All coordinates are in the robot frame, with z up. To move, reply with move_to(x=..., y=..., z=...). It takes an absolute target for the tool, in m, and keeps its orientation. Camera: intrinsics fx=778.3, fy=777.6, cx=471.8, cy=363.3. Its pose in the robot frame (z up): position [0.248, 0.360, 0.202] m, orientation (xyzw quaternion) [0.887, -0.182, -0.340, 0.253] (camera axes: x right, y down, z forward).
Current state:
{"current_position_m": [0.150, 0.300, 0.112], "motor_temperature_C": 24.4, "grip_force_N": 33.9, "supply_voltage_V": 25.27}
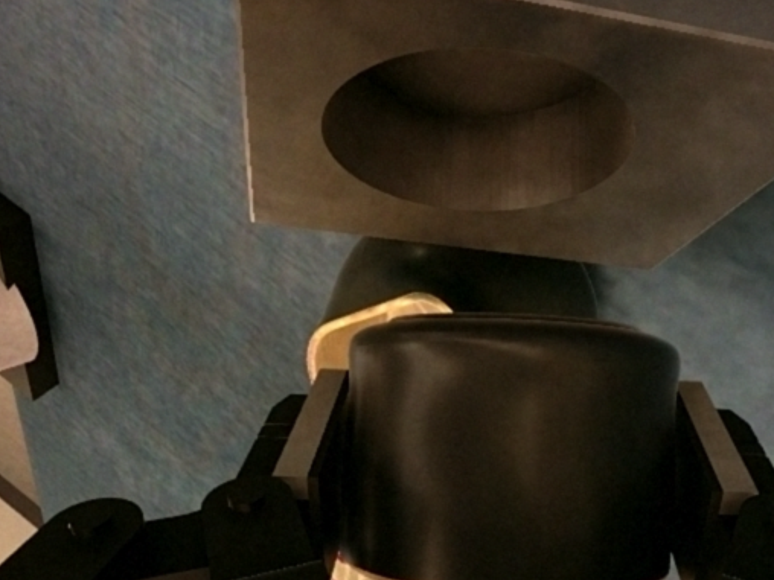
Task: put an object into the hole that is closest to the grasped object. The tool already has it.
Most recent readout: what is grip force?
33.9 N
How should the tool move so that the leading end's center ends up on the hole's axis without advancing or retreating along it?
move_to(x=0.144, y=0.304, z=0.115)
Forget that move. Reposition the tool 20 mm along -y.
move_to(x=0.150, y=0.280, z=0.112)
